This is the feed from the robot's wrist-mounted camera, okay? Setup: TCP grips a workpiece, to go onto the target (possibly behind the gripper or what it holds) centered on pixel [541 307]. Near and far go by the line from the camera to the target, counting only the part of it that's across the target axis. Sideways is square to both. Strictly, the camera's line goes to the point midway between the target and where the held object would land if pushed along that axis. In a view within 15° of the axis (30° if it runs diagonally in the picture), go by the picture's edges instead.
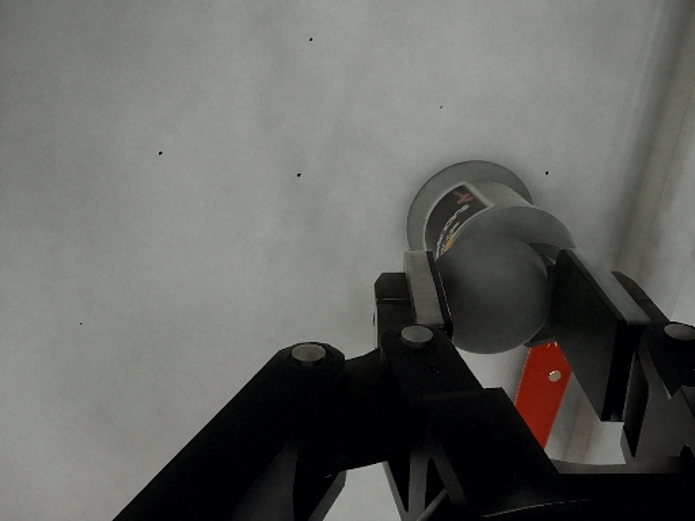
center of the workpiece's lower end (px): [485, 288]
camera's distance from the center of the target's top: 19.4 cm
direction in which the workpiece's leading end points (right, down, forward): [-0.02, -0.54, 0.84]
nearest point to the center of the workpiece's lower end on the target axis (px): [553, 321]
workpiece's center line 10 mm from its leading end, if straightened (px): [498, 306]
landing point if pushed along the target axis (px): [476, 275]
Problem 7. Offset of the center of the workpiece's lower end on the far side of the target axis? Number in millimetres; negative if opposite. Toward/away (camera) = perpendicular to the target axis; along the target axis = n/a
-19
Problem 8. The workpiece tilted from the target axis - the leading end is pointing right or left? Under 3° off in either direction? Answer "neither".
right
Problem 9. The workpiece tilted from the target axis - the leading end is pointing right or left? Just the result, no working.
right
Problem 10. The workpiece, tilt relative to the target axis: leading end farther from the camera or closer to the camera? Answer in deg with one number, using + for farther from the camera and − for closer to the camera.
-4.7
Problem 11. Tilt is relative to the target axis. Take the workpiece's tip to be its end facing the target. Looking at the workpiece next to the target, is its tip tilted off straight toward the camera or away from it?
Its tip is tilted off toward the camera.
